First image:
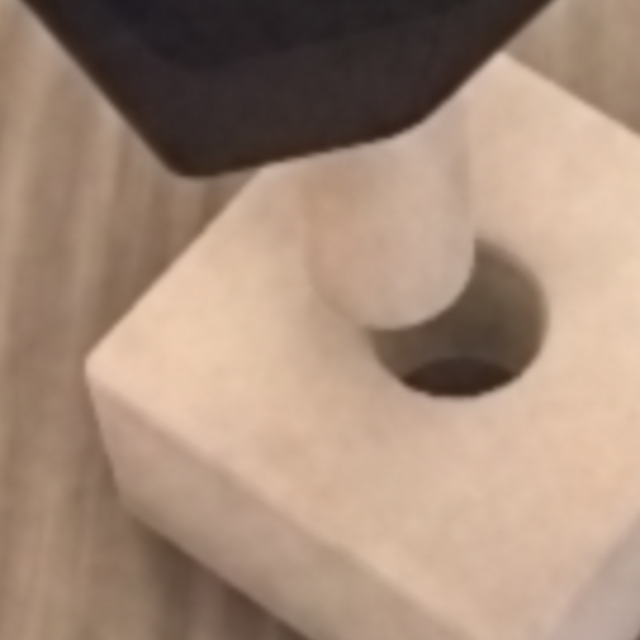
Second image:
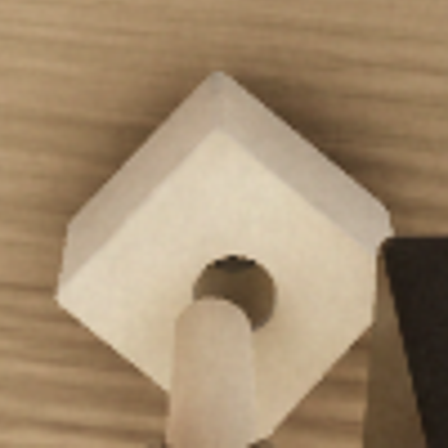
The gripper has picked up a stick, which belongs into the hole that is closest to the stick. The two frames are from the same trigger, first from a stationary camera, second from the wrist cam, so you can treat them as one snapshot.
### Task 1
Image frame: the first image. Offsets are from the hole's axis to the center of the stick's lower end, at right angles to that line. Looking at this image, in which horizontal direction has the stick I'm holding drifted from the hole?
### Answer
To the left.
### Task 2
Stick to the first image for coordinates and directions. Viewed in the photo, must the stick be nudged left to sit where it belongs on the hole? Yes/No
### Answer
No
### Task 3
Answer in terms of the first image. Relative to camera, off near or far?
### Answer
Far
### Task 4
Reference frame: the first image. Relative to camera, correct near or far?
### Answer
Near
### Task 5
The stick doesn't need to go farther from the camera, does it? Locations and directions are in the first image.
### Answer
No, it doesn't.
